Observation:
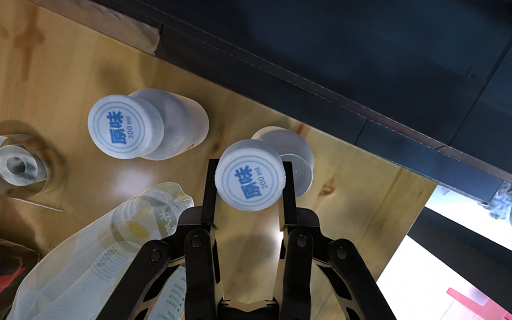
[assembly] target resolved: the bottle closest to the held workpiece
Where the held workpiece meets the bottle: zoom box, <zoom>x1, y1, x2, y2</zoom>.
<zoom>110, 70, 320, 280</zoom>
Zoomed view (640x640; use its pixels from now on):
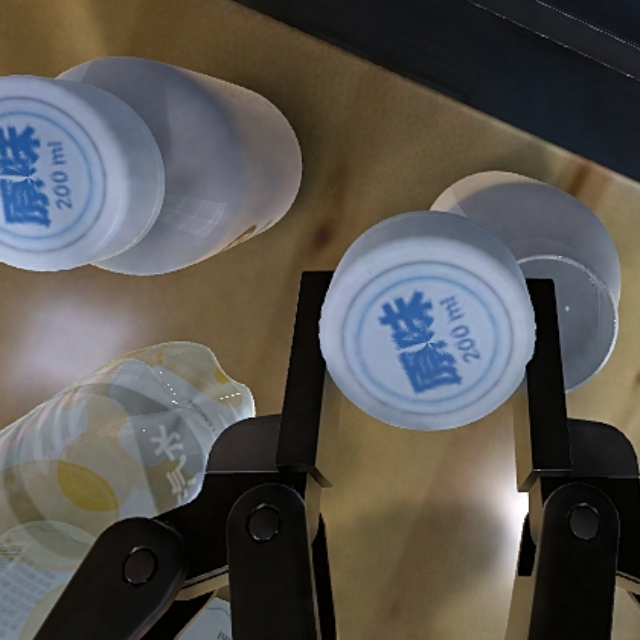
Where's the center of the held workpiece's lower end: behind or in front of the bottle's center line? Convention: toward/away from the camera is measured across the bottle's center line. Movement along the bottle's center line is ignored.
In front
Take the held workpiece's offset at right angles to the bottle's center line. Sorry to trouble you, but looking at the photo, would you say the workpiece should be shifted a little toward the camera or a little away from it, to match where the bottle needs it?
away
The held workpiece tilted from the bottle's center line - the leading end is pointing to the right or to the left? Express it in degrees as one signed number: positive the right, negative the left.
3
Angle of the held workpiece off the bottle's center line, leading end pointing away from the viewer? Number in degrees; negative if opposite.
-8
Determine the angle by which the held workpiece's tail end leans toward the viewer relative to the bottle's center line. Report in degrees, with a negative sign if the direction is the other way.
-8
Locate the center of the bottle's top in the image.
[542, 326]
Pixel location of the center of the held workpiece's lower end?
[429, 304]
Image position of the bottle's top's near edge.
[521, 254]
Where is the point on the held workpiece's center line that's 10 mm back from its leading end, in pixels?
[428, 325]
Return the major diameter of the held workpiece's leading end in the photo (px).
195
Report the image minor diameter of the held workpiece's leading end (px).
178
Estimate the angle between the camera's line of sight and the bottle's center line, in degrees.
19
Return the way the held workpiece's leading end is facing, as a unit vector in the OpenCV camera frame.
[-0.01, -0.35, 0.94]
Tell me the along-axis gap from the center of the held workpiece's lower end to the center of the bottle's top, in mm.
6.0
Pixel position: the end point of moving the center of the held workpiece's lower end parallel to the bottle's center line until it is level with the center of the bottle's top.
[429, 297]
